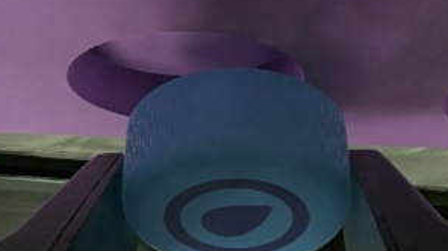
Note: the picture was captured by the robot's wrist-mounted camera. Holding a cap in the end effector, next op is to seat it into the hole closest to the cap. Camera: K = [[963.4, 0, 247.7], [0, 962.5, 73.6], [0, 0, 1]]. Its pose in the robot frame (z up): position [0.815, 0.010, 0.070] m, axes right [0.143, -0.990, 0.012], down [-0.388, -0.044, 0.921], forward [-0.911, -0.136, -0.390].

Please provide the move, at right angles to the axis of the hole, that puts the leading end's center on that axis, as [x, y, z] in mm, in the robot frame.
[4.1, 8.0, 0.0]
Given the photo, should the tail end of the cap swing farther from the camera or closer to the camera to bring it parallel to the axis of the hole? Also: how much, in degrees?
farther, 17.2 degrees
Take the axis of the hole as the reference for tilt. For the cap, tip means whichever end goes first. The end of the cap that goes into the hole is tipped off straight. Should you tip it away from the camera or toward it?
toward
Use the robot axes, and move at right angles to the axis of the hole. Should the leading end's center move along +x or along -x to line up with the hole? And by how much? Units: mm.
+x, 4 mm
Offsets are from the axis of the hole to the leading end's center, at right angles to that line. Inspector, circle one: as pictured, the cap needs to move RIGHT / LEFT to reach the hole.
Left
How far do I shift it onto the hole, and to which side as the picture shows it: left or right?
8 mm to the left
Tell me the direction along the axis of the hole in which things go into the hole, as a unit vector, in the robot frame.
[0.00, 0.00, -1.00]
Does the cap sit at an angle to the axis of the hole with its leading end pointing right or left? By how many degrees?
right, 0.9 degrees
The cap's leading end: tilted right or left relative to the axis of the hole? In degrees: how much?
right, 0.9 degrees
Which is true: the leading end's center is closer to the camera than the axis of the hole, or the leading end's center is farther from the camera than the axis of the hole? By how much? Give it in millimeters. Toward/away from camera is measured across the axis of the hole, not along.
farther, 5 mm
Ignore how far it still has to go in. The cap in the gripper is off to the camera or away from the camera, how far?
Away from the camera, 5 mm.
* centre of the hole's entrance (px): (186, 82)
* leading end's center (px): (236, 138)
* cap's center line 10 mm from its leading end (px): (236, 195)
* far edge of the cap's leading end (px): (234, 198)
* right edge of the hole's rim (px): (304, 82)
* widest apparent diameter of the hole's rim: 238 px
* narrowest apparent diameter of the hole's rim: 91 px
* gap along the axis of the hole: 7 mm
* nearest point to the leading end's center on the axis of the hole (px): (185, 127)
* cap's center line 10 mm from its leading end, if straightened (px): (237, 203)
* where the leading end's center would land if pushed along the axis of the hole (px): (236, 94)
